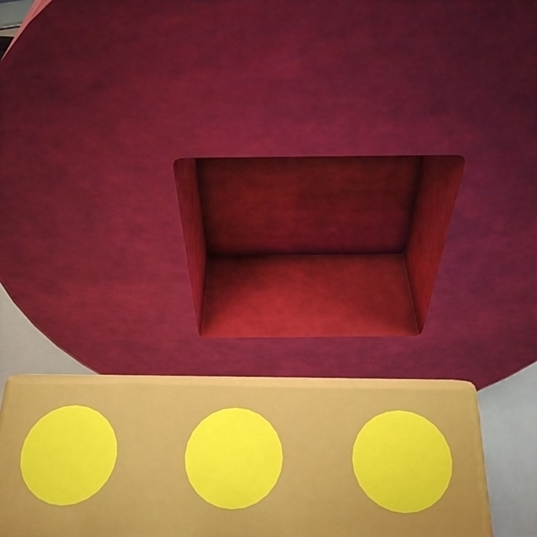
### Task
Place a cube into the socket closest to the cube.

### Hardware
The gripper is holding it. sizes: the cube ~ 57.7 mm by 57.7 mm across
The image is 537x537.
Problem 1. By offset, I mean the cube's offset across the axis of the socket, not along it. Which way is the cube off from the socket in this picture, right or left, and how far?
Left, 12.6 mm

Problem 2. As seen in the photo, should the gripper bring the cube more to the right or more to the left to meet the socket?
It should bring it more to the right.

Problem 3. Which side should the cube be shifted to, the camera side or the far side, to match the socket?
The far side, 15.4 mm.

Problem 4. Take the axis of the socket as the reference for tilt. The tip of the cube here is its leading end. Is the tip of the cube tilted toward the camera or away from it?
toward

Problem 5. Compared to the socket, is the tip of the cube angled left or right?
Right.

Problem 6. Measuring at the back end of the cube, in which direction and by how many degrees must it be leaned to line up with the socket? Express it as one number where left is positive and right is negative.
-1.9°

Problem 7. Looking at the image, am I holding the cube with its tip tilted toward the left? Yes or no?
No
